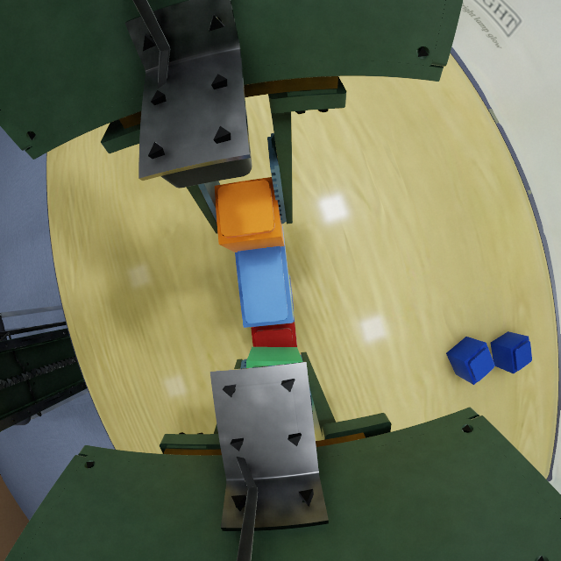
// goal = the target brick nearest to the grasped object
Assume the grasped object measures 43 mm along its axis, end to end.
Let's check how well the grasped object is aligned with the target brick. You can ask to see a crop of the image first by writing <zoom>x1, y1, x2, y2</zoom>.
<zoom>190, 310, 320, 440</zoom>
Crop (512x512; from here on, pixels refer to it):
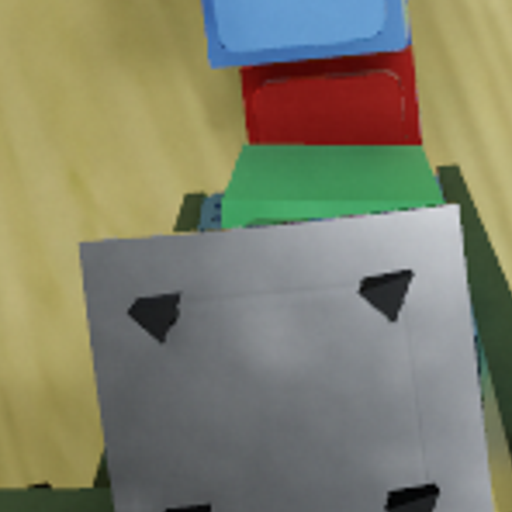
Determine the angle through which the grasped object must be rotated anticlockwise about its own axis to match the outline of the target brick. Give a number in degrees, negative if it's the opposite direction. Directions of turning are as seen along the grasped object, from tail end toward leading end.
6
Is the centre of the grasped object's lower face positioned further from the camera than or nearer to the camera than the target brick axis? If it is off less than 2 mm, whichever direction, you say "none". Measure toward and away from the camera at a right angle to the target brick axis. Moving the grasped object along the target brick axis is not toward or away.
further
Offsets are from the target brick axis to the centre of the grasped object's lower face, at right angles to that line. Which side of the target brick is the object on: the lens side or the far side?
the far side
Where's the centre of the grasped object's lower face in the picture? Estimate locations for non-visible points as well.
[332, 230]
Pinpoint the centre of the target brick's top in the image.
[332, 151]
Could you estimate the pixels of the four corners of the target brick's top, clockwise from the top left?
[249, 84], [400, 70], [414, 216], [267, 227]
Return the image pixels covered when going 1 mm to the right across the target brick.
5.6
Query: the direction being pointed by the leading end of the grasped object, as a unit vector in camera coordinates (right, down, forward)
[-0.02, 0.02, 1.00]
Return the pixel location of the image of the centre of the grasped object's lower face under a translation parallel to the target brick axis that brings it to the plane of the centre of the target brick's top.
[333, 225]
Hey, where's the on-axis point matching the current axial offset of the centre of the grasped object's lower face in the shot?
[331, 155]
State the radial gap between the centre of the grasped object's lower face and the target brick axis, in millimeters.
14.0 mm
